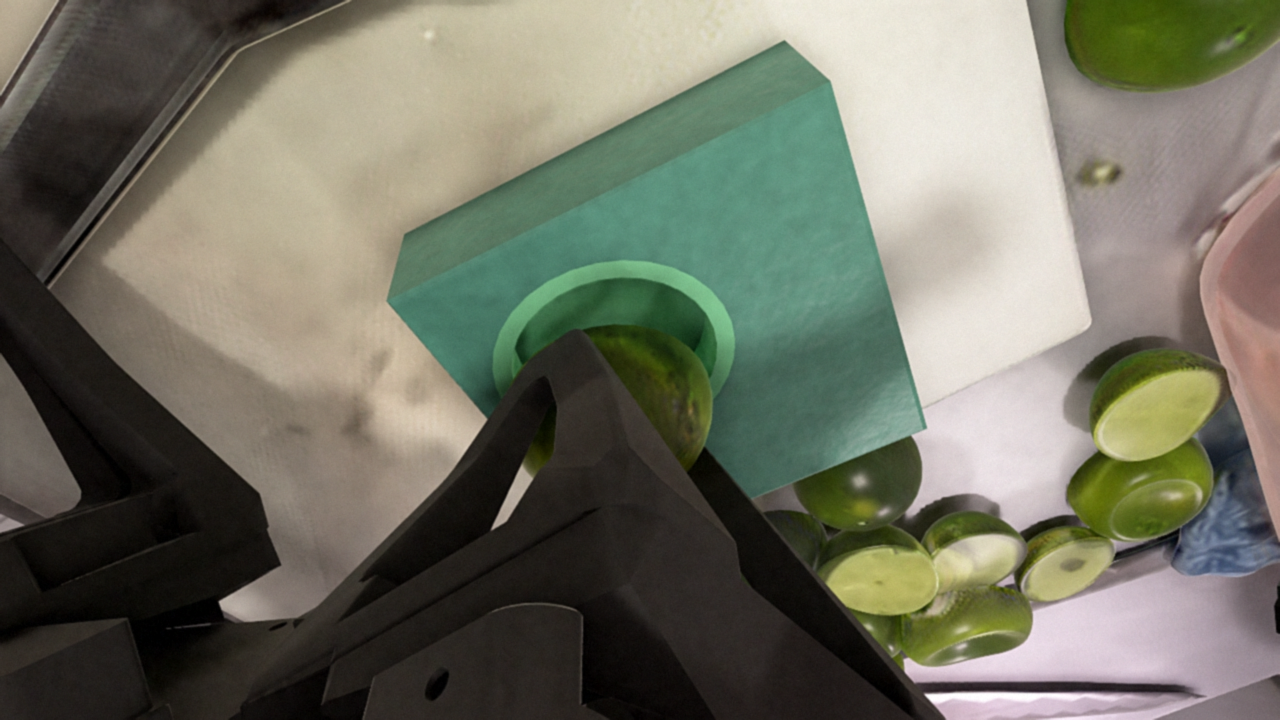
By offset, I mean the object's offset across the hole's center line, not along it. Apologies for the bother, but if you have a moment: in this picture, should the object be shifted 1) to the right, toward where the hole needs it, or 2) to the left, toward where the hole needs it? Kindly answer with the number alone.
1
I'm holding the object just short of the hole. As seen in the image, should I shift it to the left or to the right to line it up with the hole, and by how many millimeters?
To the right, 3.0 mm
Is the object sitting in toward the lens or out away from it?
out
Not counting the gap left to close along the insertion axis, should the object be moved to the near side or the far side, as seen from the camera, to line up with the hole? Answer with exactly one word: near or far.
near
